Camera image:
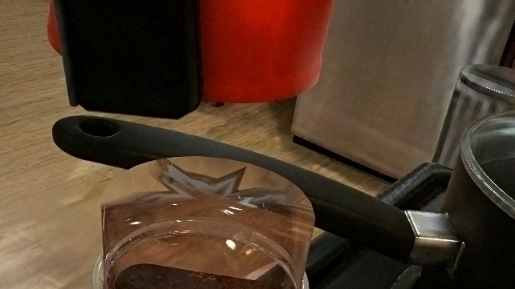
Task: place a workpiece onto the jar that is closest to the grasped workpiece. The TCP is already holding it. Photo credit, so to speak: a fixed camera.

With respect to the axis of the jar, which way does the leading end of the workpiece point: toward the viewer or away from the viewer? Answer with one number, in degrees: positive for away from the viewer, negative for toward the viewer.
1.0
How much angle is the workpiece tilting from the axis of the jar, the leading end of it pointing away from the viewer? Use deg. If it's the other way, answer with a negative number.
1.0
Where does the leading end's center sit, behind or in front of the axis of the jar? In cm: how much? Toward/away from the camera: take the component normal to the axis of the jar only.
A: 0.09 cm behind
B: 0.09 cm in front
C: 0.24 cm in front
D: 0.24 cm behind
D
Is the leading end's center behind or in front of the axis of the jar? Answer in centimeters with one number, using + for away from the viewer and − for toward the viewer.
0.24
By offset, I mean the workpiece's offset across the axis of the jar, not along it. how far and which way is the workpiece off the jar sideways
8.0 mm left
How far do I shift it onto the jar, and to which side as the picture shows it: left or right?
8.0 mm to the right
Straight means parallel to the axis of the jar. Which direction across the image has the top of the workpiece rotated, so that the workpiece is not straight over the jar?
Right
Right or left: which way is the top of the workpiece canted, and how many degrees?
Right, 2.1 degrees
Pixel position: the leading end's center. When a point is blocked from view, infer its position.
(188, 50)
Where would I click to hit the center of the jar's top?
(210, 201)
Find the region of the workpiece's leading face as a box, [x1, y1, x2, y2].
[47, 10, 317, 104]
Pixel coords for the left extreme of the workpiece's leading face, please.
(50, 29)
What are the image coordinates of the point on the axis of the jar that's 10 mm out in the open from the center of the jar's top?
(215, 164)
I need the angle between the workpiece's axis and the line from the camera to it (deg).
72.4 degrees
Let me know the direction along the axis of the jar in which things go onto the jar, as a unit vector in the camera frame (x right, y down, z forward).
[-0.13, 0.86, 0.50]
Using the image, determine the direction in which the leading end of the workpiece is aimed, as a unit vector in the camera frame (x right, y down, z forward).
[-0.17, 0.84, 0.51]
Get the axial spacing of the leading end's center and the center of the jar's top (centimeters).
3.48 cm
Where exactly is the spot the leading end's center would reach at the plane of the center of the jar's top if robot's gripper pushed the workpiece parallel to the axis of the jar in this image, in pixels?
(177, 193)
